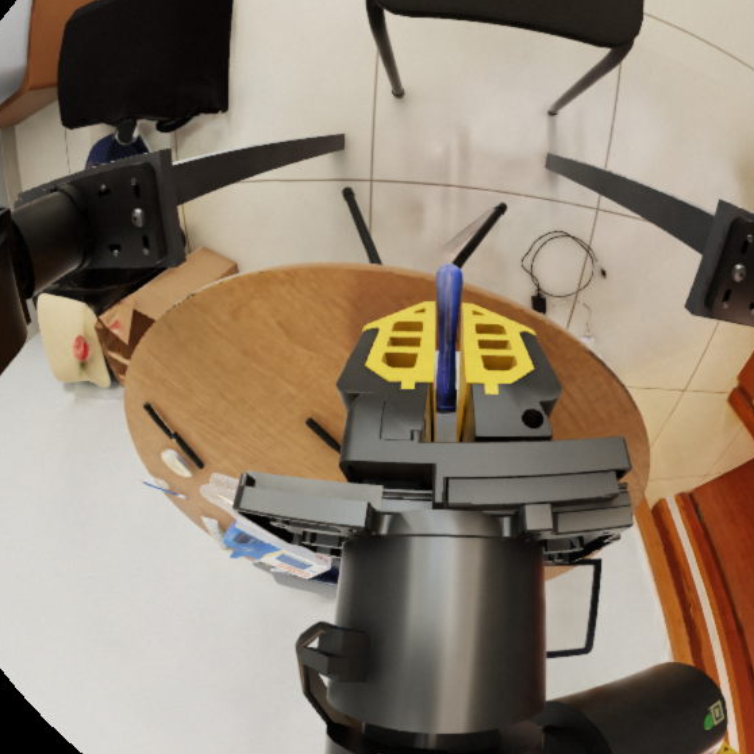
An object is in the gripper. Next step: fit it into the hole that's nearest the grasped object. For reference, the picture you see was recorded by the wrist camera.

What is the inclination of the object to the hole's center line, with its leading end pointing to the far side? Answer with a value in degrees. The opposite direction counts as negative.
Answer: 2.3
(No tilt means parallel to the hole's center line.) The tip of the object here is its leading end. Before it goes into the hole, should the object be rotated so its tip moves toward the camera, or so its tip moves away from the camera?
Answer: It should be rotated so its tip moves toward the camera.
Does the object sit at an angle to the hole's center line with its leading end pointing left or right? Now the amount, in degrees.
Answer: Right, 0.3 degrees
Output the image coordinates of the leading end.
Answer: x=445, y=409
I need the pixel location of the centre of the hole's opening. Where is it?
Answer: x=444, y=409
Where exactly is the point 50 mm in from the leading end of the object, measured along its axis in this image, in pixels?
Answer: x=448, y=328
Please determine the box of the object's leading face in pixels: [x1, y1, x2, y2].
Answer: [434, 407, 455, 412]
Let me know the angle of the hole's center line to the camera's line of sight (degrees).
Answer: 46.4 degrees
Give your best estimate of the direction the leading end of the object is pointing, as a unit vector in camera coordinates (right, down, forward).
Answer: [0.01, 0.81, 0.58]
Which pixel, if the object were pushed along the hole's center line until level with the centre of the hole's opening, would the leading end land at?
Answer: x=445, y=409
